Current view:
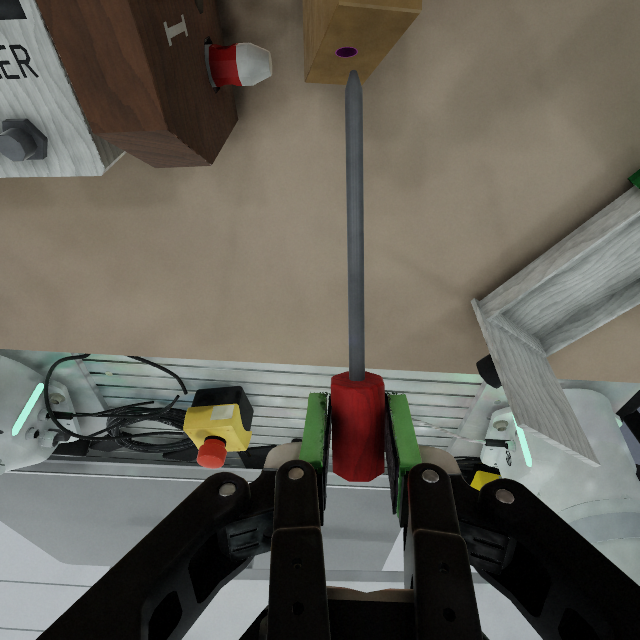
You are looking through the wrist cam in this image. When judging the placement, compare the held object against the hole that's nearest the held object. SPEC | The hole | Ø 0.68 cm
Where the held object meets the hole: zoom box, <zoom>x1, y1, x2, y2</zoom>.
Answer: <zoom>280, 0, 470, 190</zoom>
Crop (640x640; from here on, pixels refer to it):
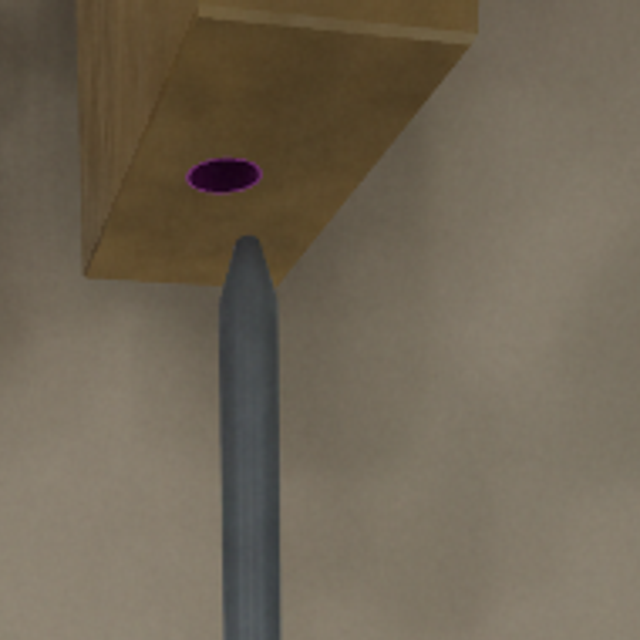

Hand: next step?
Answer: Move the held object 2.3 mm to the left and 1.7 mm further from the camera. Then slide it straight in.

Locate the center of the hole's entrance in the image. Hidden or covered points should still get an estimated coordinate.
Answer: [224, 176]

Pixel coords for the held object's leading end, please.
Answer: [247, 238]

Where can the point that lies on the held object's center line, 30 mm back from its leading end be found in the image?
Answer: [251, 561]

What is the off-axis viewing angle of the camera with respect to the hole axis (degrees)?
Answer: 67.3 degrees

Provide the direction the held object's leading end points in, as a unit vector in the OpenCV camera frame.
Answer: [-0.03, -0.98, -0.18]

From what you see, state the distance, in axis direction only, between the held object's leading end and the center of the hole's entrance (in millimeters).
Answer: 6.3 mm

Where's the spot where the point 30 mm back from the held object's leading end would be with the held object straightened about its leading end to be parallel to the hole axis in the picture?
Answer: [248, 562]

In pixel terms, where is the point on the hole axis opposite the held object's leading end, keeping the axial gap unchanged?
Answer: [224, 246]

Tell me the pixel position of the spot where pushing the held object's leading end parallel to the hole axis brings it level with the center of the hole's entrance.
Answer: [247, 166]

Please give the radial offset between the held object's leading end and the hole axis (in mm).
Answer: 2.8 mm
